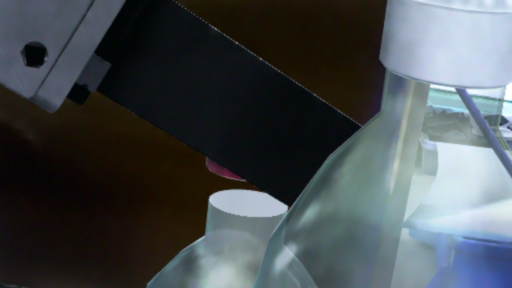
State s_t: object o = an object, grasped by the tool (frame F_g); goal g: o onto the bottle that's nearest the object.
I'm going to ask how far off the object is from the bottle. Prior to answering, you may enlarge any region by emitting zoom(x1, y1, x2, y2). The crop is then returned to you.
zoom(160, 120, 300, 260)
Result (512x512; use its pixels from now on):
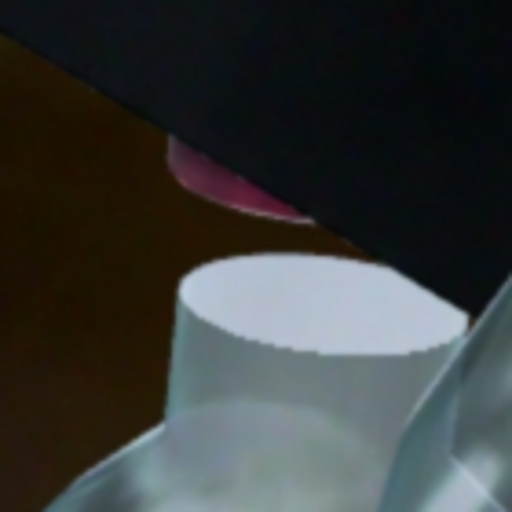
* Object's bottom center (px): x=330, y=188
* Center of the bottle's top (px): x=324, y=302
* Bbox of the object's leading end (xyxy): [166, 147, 495, 232]
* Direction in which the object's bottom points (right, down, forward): [-0.10, 0.97, 0.22]
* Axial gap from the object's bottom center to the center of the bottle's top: 7.1 mm
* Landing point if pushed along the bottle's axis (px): x=320, y=275
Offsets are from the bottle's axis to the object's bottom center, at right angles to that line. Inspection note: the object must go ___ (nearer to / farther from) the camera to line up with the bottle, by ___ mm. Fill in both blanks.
Nearer to, 6.3 mm
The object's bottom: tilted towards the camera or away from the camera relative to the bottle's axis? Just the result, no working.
Towards
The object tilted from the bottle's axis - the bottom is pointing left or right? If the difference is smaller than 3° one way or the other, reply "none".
none
